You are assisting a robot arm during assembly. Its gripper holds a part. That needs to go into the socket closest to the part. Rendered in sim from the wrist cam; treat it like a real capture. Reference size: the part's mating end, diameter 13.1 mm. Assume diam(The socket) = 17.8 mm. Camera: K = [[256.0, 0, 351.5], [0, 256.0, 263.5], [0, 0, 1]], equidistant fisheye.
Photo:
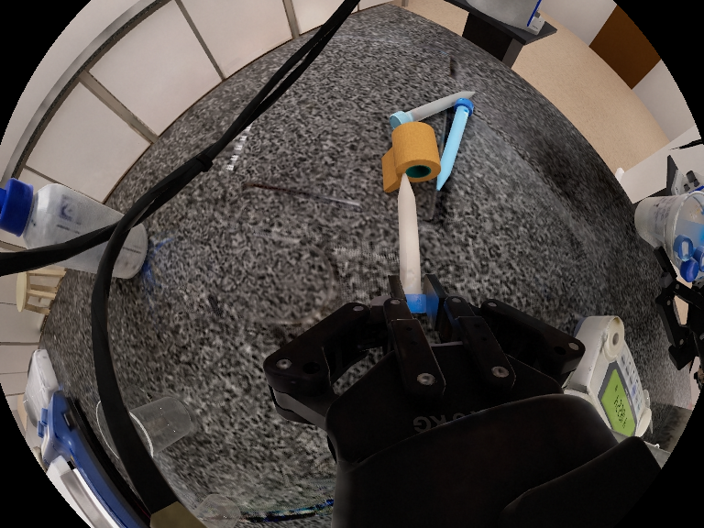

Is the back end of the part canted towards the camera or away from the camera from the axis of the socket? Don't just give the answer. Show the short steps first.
If it were straight, the part would be seen about 61° from end-on
It's seen about 56° from end-on
Its back end leans 61 - 56 = 5° towards the camera, so its leading end points away from the camera
Answer: Towards

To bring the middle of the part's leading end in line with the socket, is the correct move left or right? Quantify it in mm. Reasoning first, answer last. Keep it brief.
Leading end at (404, 174), socket at (418, 171)
Gap along the axis ≈ 1.8 mm
Pushed straight in, it lands at (404, 172)
Its miss has a component of 14.1 px left
Scale that way ≈ 1.26 px/mm
Offset = 14.1 / 1.26 = 11.2 mm
Answer: 11.2 mm right

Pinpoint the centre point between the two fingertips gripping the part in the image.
(410, 288)

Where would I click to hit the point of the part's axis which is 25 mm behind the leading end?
(406, 201)

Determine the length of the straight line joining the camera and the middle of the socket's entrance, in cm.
20.8 cm

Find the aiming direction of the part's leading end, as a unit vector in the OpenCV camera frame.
[0.02, -0.97, 0.25]

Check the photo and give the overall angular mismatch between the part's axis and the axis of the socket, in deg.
5
